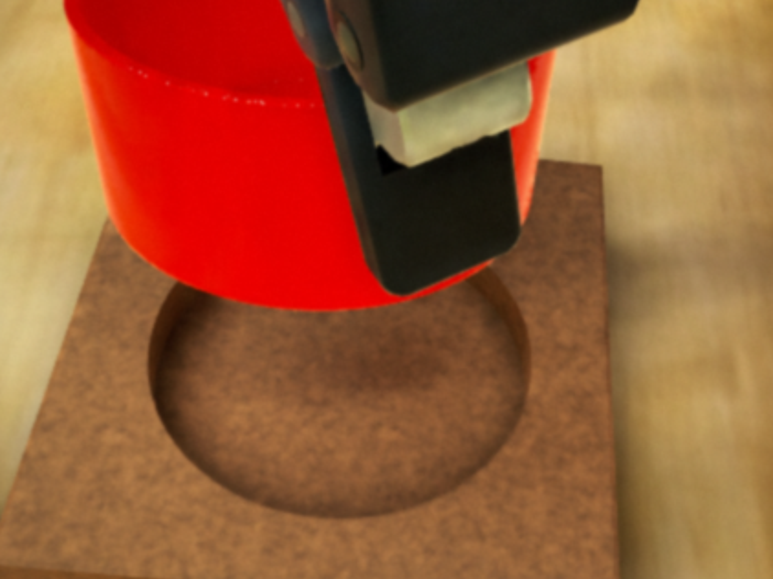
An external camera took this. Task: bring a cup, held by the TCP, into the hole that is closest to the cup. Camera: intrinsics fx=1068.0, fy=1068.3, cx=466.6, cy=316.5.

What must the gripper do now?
Swing the cup's top 12 degrees towards the camera, pivoting on its lower end. Move the cup 4 mm right and 7 mm towards the camera. Then slide it straight in.
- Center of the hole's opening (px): (343, 347)
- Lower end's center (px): (322, 184)
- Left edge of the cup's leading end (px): (109, 182)
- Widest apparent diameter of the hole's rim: 384 px
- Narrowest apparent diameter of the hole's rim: 308 px
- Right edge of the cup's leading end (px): (526, 187)
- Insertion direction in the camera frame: [-0.10, 0.61, 0.79]
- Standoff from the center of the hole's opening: 38 mm
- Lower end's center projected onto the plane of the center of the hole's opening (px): (324, 319)
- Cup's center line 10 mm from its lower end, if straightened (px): (322, 141)
